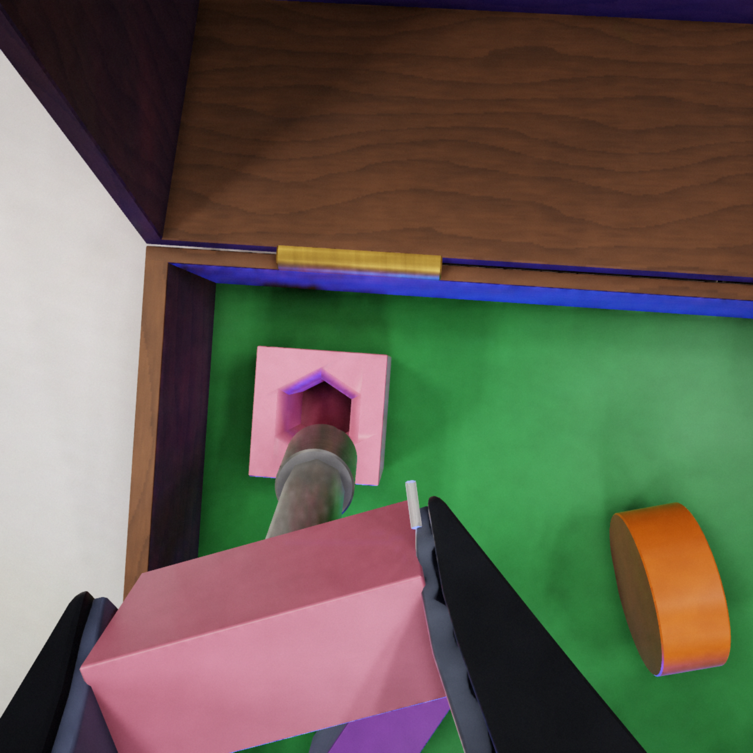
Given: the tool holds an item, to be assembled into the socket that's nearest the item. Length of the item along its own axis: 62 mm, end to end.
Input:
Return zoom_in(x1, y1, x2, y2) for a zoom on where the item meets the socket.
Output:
zoom_in(190, 330, 490, 630)
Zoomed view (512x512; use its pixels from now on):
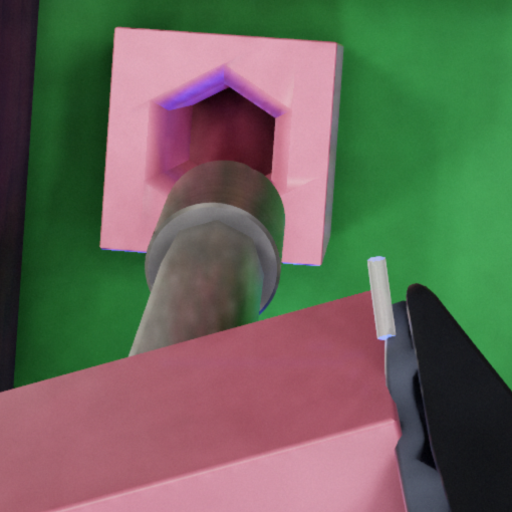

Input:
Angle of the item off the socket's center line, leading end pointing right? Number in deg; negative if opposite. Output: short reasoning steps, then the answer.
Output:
Leading end at [224, 218]
50 mm back along its center line: [162, 480]
If it were straight, that would be at [123, 318]
The difference has a component of 36.1 px right
At about 17.31 px/mm, that's 36.1 / 17.31 = 2.1 mm
Its rear end leans asin(2.1 / 50) = 2° that way, so its leading end points left
=> -2

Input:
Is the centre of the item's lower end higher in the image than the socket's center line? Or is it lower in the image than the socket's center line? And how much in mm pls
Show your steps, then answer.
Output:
Leading end at [224, 218], socket at [217, 146]
Gap along the axis ≈ 30.3 mm
Pushed straight in, it lands at [254, 188]
Its miss has a component of 41.3 px down in the image
Scale that way ≈ 8.63 px/mm
Offset = 41.3 / 8.63 = 4.8 mm
=> Lower, 4.8 mm

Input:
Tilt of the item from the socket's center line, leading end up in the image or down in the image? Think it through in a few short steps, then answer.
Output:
Leading end at [224, 218]
50 mm back along its center line: [162, 480]
If it were straight, that would be at [123, 318]
The difference has a component of 165.8 px down in the image
At about 17.38 px/mm, that's 165.8 / 17.38 = 9.5 mm
Its rear end leans asin(9.5 / 50) = 11° that way, so its leading end points up in the image
=> Up

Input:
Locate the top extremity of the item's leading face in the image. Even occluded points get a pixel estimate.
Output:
[223, 159]

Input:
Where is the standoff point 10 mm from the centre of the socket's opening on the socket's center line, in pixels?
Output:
[206, 152]

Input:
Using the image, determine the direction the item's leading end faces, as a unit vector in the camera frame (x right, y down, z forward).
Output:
[0.00, -0.20, 0.98]

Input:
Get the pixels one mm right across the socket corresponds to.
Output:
8.6

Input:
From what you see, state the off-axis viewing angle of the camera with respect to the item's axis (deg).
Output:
18°

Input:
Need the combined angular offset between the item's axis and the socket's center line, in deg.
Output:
11°
